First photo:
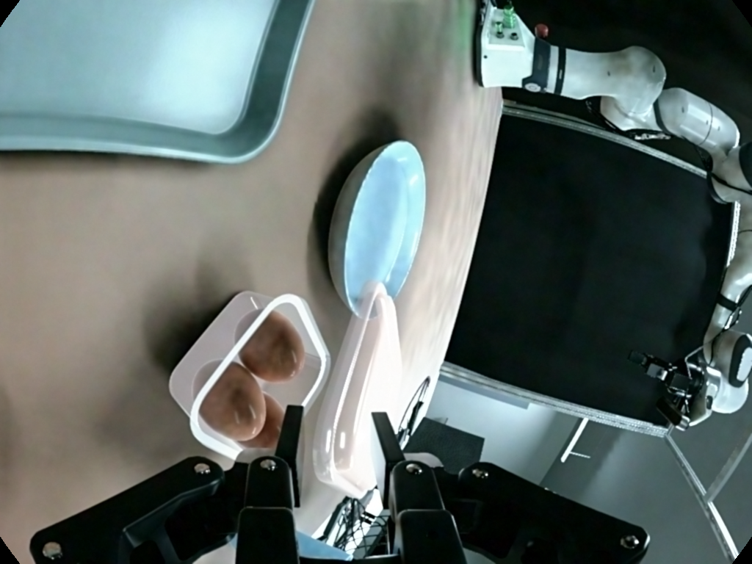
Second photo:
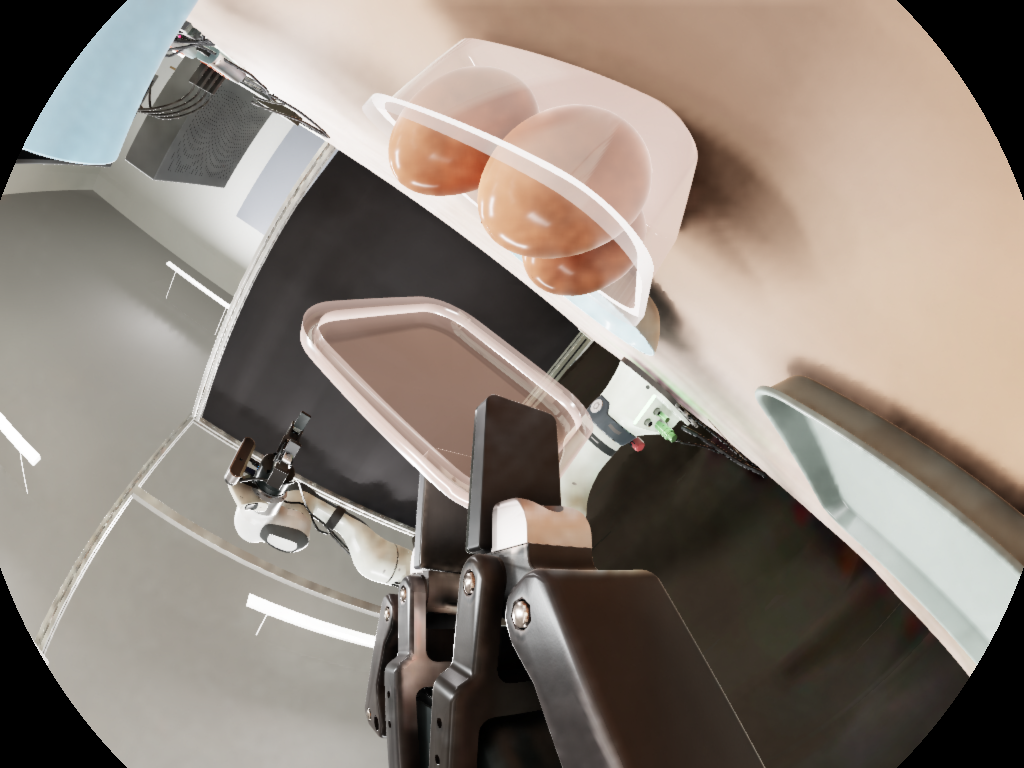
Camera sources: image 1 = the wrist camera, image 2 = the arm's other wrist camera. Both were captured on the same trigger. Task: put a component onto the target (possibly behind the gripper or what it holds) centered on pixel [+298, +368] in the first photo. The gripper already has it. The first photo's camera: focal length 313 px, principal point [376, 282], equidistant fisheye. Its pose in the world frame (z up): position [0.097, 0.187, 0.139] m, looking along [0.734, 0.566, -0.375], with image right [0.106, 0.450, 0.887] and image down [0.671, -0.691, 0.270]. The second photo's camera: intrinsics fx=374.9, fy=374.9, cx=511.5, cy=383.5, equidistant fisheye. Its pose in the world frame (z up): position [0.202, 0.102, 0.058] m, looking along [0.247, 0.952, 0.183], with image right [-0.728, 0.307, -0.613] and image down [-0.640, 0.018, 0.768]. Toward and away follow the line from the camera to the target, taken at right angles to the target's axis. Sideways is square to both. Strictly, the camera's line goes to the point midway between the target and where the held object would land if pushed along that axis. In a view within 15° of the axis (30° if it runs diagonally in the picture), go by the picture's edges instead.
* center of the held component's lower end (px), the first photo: [362, 399]
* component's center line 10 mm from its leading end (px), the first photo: [380, 402]
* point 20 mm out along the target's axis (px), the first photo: [327, 382]
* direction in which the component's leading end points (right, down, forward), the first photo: [-0.97, -0.07, 0.24]
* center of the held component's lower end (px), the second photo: [465, 369]
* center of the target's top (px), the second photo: [538, 284]
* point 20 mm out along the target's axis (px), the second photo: [504, 327]
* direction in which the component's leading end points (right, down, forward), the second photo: [0.50, -0.76, -0.41]
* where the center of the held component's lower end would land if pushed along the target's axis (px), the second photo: [534, 281]
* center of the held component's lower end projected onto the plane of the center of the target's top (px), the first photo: [299, 369]
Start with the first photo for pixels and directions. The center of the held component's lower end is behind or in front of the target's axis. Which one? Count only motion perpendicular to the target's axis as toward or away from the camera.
behind
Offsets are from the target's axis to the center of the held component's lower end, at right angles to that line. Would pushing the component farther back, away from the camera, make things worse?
Yes
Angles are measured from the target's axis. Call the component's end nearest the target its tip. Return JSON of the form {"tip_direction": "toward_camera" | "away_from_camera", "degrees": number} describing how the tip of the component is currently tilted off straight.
{"tip_direction": "toward_camera", "degrees": 3}
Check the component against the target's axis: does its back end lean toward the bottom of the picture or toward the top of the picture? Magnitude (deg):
15° up
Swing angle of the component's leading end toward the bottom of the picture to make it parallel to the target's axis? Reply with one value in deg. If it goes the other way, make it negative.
-15
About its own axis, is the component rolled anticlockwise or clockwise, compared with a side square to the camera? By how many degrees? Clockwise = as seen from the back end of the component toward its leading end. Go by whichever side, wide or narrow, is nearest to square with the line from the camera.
22° clockwise
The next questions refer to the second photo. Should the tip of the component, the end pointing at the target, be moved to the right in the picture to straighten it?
Yes
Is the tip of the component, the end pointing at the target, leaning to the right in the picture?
No
